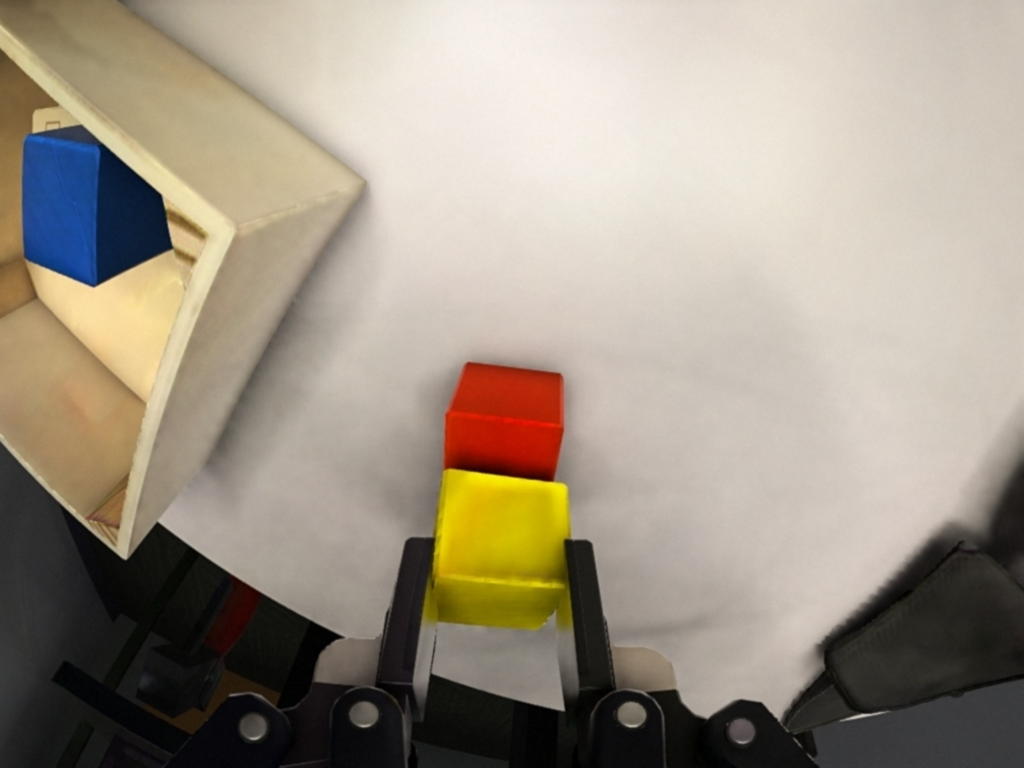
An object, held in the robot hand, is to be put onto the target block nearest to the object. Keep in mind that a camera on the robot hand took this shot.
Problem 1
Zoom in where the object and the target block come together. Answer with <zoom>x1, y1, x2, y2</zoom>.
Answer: <zoom>360, 350, 660, 650</zoom>
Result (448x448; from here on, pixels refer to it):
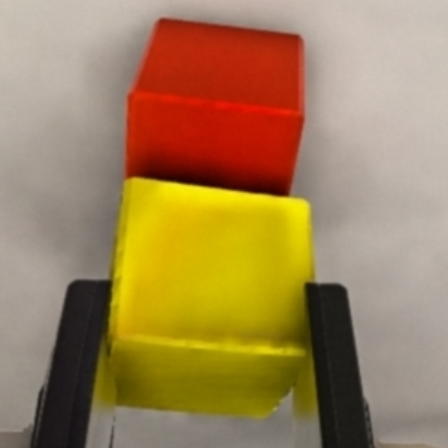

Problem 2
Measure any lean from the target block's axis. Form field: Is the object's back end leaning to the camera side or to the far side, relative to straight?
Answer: The back end leans 14° to the far side.

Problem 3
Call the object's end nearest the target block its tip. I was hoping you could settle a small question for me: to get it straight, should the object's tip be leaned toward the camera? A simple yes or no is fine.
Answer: No

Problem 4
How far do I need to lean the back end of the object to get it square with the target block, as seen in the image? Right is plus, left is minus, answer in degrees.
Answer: -7°

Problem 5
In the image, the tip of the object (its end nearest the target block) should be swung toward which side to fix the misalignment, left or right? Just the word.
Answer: right

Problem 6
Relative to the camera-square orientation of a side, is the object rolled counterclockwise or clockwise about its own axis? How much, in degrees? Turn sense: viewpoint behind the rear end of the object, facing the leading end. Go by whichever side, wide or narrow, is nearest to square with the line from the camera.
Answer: clockwise, 10°

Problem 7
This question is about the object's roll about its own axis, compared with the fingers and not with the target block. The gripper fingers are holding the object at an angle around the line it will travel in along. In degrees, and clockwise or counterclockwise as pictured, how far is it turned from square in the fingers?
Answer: 10 degrees, clockwise

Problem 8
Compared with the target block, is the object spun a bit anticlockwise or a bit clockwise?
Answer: clockwise

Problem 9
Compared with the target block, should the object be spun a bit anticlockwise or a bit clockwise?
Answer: anticlockwise

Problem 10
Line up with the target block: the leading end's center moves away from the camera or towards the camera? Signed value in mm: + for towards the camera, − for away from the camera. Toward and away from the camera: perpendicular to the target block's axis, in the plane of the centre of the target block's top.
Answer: +9.2

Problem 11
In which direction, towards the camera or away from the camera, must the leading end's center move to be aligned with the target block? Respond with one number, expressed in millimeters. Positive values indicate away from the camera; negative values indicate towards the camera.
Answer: -9.2

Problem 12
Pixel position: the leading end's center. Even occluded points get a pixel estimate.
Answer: (202, 235)

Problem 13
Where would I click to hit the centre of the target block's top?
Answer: (208, 173)

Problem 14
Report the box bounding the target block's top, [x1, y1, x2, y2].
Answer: [122, 91, 306, 244]

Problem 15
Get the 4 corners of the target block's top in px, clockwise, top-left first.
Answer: (125, 91), (306, 114), (281, 244), (122, 223)

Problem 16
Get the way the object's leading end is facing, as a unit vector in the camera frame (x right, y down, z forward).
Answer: [0.00, -0.69, 0.73]

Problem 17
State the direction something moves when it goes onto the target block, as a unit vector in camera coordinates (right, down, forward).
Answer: [0.08, -0.48, 0.87]

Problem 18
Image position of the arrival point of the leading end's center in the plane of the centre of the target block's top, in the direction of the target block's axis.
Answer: (206, 213)

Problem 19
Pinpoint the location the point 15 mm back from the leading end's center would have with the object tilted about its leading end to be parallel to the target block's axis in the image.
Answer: (192, 298)

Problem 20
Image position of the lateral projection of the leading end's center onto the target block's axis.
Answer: (204, 194)
